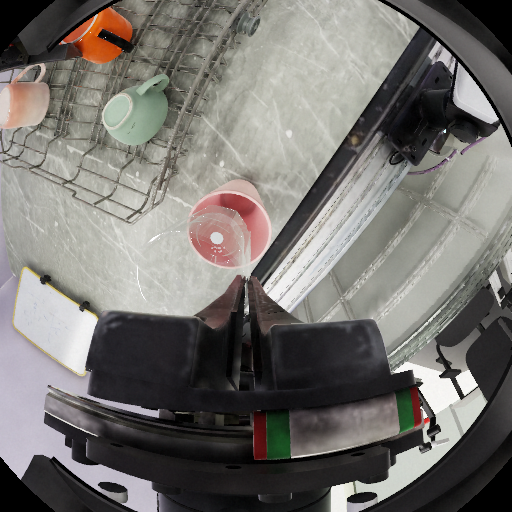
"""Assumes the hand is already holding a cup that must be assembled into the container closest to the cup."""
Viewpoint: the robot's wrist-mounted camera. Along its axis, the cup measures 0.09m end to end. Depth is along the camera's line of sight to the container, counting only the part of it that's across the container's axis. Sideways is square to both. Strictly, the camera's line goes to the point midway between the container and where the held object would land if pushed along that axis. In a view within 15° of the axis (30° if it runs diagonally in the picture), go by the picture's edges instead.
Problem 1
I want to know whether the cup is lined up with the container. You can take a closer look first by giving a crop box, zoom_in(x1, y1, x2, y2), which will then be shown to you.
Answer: zoom_in(110, 170, 280, 340)
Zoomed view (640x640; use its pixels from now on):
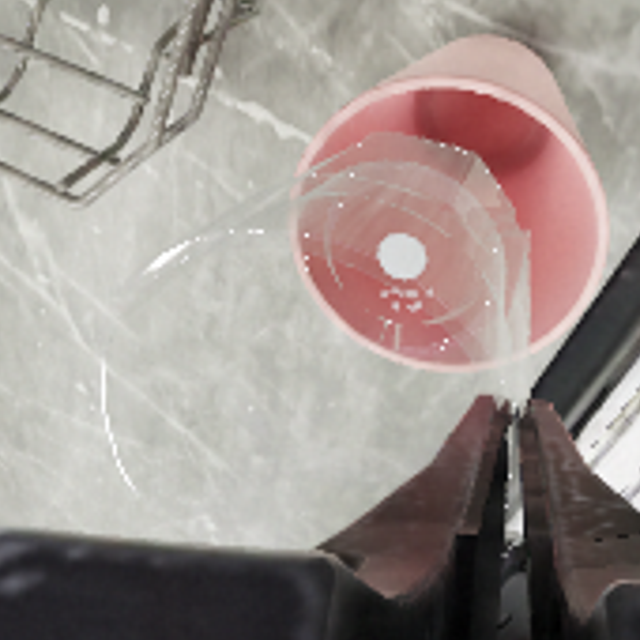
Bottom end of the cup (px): (407,247)
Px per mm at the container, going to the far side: 3.4
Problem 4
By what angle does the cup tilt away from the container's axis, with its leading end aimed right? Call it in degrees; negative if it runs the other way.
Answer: 4.3
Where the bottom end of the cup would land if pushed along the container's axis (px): (409,242)
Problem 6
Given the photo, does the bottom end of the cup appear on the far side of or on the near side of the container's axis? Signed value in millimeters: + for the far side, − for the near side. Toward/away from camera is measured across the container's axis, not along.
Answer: 5
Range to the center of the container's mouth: 22.7 cm
